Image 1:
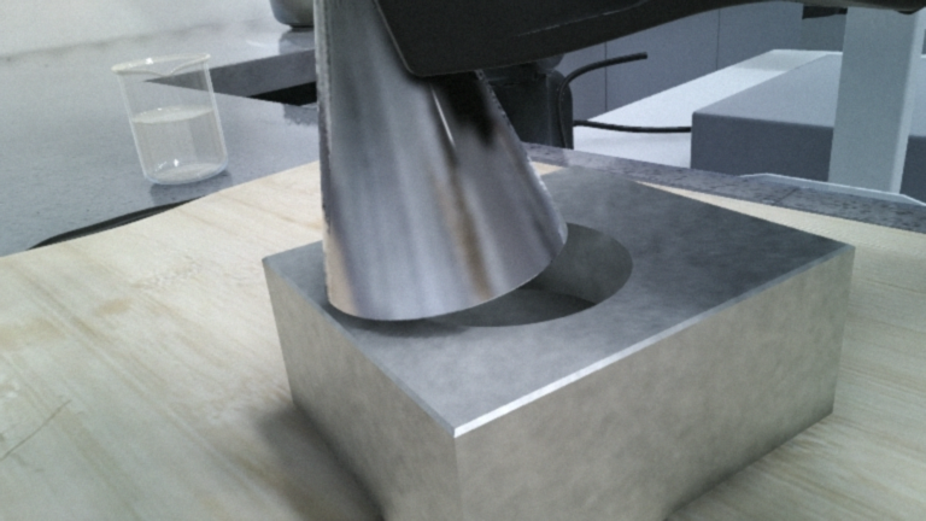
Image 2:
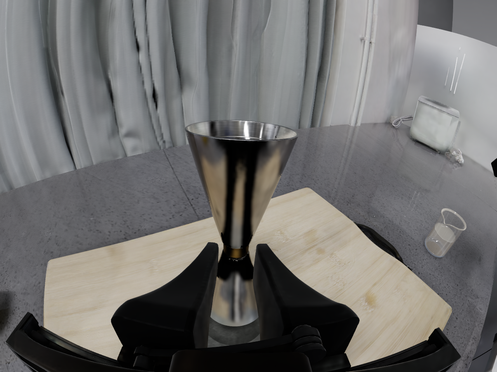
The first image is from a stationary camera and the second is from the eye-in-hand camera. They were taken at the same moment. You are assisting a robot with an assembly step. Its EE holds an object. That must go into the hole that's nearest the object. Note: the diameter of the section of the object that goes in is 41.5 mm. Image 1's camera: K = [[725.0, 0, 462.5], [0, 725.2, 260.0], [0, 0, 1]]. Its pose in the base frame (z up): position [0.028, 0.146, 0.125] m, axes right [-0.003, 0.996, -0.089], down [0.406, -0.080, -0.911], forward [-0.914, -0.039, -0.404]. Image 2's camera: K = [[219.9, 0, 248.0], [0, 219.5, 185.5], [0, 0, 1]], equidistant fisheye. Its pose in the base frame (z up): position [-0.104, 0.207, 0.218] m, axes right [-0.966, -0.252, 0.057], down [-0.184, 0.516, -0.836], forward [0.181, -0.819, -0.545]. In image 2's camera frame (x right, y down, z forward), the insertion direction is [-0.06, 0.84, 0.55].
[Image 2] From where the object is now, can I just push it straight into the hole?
No. Tilt the object's upper end 9° toward the camera, pivoting on its leading end. Shift the object 10.0 mm toward the camera. Then guide it straight in.
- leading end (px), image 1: [444, 253]
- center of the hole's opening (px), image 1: [503, 264]
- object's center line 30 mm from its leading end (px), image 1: [395, 77]
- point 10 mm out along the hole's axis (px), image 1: [499, 210]
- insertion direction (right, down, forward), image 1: [0.09, 0.91, 0.40]
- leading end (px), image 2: [234, 301]
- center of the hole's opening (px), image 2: [233, 316]
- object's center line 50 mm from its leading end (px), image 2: [236, 247]
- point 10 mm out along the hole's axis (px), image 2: [233, 310]
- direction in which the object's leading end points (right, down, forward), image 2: [-0.06, 0.91, 0.41]
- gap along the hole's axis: 3.9 mm
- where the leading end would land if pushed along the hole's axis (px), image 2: [234, 303]
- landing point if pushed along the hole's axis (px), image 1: [447, 274]
